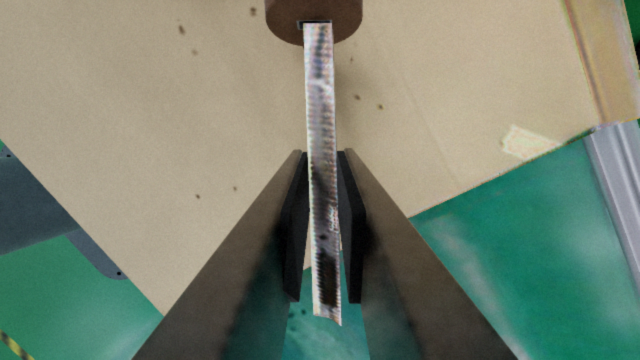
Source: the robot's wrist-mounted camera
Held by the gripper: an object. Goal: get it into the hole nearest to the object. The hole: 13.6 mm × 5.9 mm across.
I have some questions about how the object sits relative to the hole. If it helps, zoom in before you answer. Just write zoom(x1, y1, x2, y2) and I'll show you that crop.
zoom(250, 0, 430, 180)
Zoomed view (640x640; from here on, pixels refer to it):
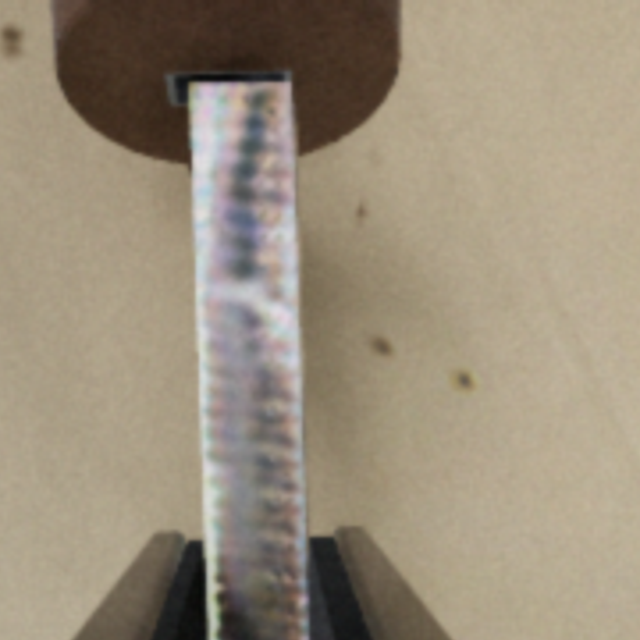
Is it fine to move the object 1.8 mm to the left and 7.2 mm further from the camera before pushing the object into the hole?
Not yet. Roll the object 12° clockwise, as seen from its back end. Then make that move, and guide it straight in.
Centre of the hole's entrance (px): [228, 88]
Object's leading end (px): [243, 87]
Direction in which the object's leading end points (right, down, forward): [-0.03, -0.99, -0.16]
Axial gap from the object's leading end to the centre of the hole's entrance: 3.7 mm
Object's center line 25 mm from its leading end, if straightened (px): [250, 313]
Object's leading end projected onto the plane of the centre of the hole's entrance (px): [242, 51]
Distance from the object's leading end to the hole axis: 7.4 mm
